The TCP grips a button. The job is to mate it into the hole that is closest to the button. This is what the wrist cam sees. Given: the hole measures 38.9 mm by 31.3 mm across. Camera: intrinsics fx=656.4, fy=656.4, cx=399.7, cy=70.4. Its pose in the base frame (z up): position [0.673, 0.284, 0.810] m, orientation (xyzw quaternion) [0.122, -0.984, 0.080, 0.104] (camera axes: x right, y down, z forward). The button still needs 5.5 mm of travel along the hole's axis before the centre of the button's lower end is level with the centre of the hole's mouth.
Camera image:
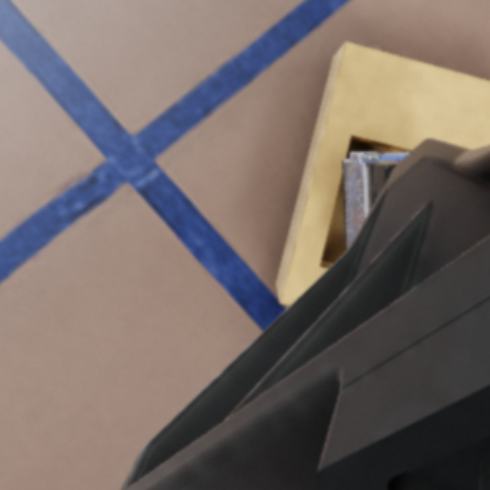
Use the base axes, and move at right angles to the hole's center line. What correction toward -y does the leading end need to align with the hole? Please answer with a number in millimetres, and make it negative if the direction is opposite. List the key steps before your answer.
Move to the right ≈ -0.1 mm, along [-0.97, -0.23, 0.00]
Move toward the bottom of the picture ≈ 0.5 mm, along [-0.23, 0.97, 0.00]
y: -0.1 × -0.23 + 0.5 × 0.97 = 0.5 mm
Answer: -0.5

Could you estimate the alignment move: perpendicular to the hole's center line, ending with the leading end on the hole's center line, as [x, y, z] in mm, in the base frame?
[0.0, 0.5, 0.0]

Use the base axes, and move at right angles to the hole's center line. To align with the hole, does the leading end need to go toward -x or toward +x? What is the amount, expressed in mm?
0.0 mm

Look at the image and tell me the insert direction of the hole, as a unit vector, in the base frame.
[0.00, 0.00, -1.00]

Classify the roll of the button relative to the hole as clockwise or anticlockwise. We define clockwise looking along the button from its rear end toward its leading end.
Anticlockwise

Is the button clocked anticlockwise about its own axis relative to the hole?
Yes
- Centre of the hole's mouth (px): [386, 211]
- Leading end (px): [390, 211]
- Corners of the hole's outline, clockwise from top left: [351, 135], [449, 159], [422, 287], [319, 266]
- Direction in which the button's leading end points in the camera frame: [-0.34, 0.10, 0.94]
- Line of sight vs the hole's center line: 13°
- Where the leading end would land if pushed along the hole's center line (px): [387, 209]
